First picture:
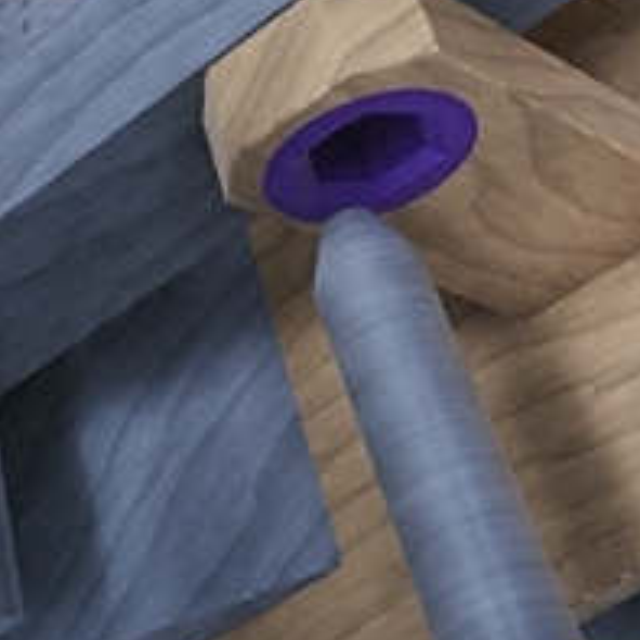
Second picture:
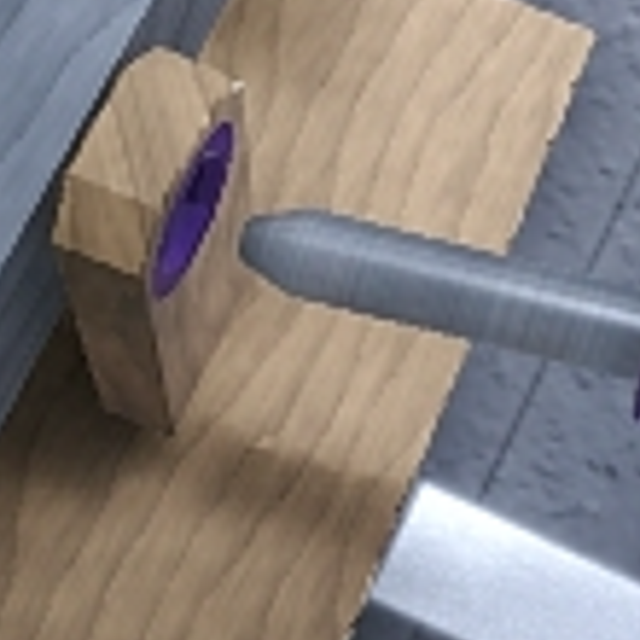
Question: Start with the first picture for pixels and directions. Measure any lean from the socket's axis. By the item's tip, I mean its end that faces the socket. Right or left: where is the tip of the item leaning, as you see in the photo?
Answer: left
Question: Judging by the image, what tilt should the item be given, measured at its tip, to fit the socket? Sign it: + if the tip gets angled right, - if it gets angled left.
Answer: 2°
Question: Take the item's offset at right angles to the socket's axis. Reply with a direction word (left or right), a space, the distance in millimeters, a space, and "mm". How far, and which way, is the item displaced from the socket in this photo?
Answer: left 3 mm
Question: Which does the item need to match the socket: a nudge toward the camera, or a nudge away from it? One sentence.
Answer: It needs a nudge away from the camera.
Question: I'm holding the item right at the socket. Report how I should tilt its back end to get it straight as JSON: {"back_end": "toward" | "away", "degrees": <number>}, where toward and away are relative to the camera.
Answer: {"back_end": "away", "degrees": 9}
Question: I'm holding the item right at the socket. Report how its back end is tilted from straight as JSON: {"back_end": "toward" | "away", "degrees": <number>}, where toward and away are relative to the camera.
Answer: {"back_end": "toward", "degrees": 9}
